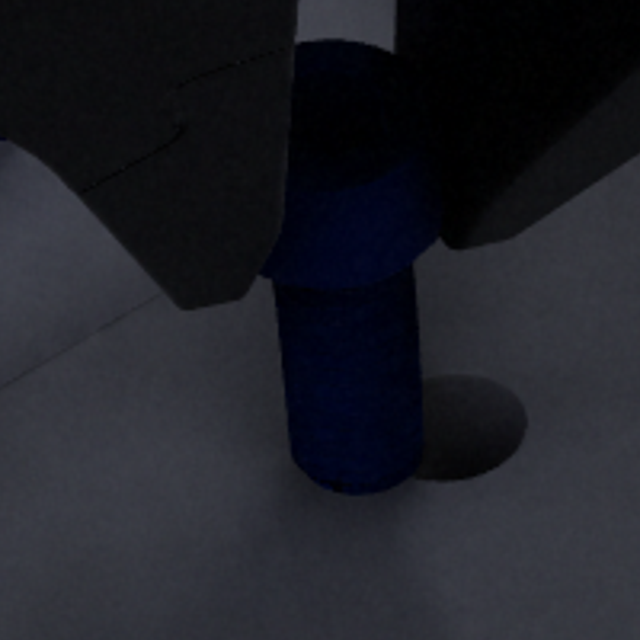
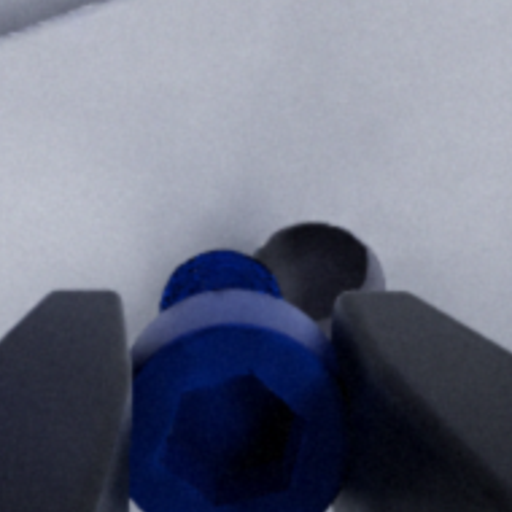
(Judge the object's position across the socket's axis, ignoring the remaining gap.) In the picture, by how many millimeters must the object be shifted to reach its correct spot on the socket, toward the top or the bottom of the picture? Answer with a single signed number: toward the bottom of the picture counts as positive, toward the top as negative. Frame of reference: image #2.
-1.0 mm

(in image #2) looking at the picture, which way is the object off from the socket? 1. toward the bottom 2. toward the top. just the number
1

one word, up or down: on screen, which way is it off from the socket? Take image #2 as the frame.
down

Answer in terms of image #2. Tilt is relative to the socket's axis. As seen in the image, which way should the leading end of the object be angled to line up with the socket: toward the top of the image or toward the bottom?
bottom

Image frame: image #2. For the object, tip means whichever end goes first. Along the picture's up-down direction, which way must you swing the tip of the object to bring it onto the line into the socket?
Downward

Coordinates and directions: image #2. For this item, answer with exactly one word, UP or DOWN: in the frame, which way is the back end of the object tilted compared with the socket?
DOWN

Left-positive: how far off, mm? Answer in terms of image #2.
6.2 mm

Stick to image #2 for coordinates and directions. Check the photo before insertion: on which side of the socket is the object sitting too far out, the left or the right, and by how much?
The left, 6.2 mm

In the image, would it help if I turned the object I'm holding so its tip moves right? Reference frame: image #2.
Yes

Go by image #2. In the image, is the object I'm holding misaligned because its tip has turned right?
No

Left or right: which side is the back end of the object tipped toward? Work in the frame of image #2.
Right
